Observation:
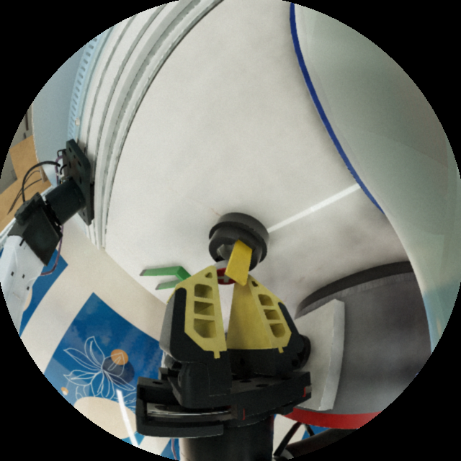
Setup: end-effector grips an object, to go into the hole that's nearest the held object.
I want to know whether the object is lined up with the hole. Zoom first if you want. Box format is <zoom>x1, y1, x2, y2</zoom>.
<zoom>190, 210, 290, 310</zoom>
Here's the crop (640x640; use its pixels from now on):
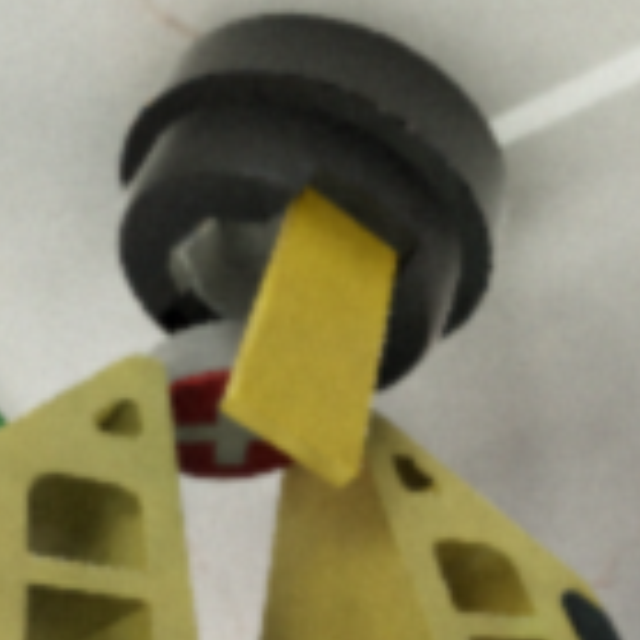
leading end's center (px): (227, 377)
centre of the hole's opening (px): (259, 305)
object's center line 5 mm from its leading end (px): (230, 411)
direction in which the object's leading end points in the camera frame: [-0.09, -0.64, 0.76]
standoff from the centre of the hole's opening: 11.4 mm
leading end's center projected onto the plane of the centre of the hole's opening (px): (260, 307)
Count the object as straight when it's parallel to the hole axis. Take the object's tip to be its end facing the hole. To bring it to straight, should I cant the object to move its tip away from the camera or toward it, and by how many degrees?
Tip toward the camera, 8°
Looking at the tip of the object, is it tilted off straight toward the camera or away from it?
Away
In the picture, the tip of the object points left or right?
left
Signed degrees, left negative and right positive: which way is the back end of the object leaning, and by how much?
+24°
